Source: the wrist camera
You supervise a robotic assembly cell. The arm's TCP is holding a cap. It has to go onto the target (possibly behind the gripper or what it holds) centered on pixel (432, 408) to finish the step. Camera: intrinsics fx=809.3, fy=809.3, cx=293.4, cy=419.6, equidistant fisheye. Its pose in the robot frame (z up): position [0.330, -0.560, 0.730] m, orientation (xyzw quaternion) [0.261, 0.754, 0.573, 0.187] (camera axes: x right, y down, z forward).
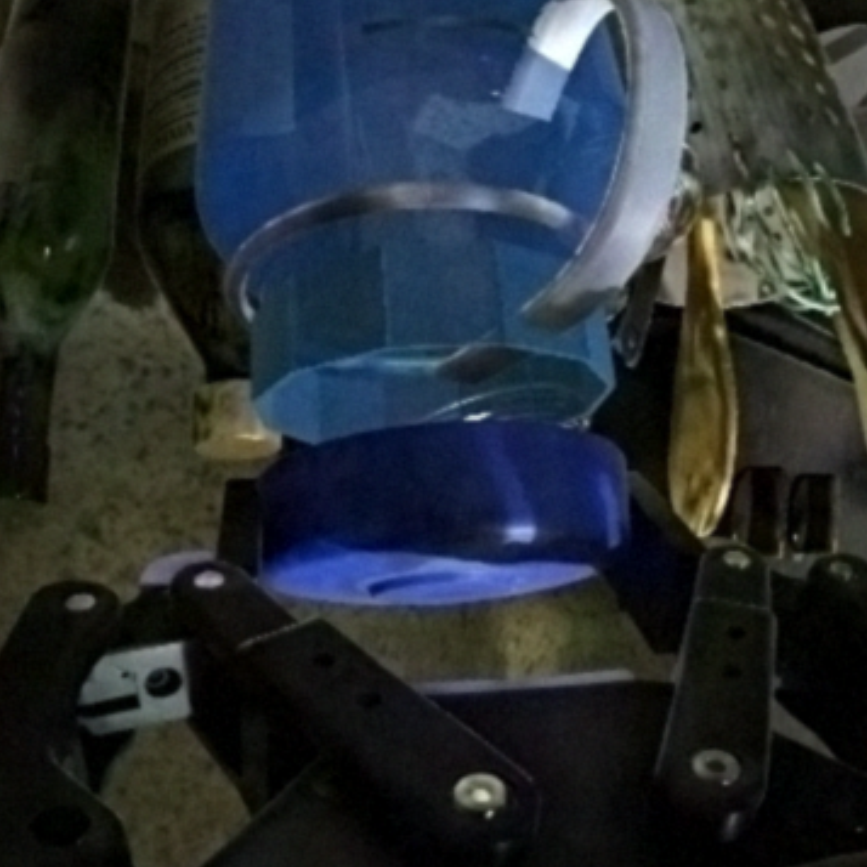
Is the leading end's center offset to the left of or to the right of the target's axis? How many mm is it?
1.0 mm right
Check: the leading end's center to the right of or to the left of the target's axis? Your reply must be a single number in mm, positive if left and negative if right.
-1.0
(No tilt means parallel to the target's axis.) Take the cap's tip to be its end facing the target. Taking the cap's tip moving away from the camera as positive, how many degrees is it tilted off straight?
5°
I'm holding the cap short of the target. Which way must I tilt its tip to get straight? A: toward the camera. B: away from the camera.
A
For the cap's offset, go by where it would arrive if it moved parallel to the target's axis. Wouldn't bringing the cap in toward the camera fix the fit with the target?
Yes
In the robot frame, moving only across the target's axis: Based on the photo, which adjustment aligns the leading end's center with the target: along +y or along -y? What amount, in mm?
13.8 mm -y
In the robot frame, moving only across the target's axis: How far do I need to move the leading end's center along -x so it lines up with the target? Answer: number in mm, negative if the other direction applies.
5.9
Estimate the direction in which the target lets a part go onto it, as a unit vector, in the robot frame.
[0.00, 0.00, -1.00]
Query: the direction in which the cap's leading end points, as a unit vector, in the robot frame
[0.04, 0.07, -1.00]
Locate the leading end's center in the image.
(442, 479)
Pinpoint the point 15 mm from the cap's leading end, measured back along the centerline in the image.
(446, 553)
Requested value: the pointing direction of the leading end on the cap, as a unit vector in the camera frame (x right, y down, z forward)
[0.00, -0.94, 0.35]
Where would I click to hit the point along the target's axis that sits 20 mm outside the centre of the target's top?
(439, 516)
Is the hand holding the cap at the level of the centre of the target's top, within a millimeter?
No
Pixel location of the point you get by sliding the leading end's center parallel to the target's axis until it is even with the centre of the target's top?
(439, 428)
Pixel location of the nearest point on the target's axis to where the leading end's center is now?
(436, 463)
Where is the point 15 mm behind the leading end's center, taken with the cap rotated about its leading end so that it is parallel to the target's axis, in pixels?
(446, 554)
